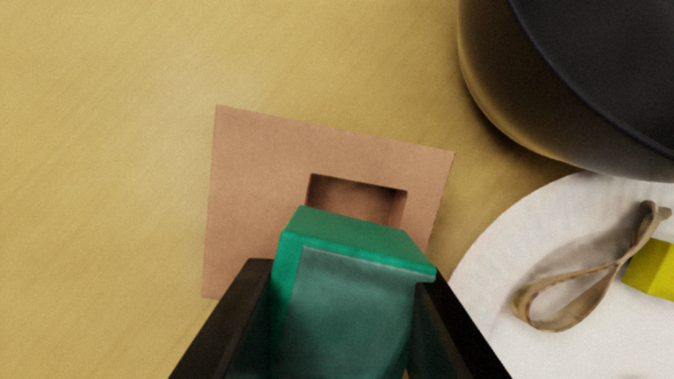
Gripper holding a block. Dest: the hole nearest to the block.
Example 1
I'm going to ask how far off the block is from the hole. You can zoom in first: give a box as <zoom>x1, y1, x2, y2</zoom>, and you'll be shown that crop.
<zoom>220, 130, 460, 370</zoom>
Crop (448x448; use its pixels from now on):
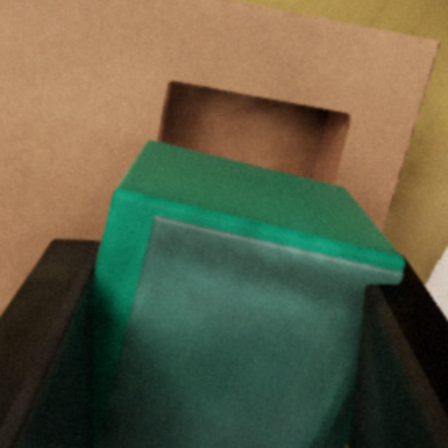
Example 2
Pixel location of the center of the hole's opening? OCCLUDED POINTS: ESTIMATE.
(242, 186)
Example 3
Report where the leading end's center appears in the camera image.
(221, 259)
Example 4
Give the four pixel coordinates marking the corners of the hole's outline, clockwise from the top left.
(167, 79), (353, 114), (308, 282), (137, 254)
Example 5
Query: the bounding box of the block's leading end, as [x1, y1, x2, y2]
[102, 137, 347, 371]
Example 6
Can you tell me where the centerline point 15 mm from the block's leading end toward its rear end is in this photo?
(222, 313)
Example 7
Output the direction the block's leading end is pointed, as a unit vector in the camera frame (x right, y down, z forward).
[0.00, -0.16, 0.99]
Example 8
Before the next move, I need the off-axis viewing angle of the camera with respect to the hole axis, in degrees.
23
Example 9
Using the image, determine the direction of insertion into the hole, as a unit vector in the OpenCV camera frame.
[-0.02, -0.23, 0.97]
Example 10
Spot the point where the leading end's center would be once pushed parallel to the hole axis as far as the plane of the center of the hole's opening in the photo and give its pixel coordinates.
(219, 211)
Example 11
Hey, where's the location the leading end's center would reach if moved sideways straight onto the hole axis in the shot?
(249, 229)
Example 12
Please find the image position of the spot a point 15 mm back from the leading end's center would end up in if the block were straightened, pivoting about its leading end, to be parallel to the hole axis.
(224, 319)
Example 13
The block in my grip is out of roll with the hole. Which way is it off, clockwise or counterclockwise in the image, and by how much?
Clockwise, by 3°.
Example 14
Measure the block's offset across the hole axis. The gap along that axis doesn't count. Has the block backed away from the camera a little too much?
Yes
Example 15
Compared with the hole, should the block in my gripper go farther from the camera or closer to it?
It should go closer to the camera.
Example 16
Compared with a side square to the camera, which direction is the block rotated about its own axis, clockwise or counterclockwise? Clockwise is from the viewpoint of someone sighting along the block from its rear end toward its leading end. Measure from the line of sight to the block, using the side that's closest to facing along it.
clockwise
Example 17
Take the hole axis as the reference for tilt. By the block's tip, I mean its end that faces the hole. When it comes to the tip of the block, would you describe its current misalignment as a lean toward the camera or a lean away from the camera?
Away
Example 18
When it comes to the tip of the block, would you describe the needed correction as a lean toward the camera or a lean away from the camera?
Toward
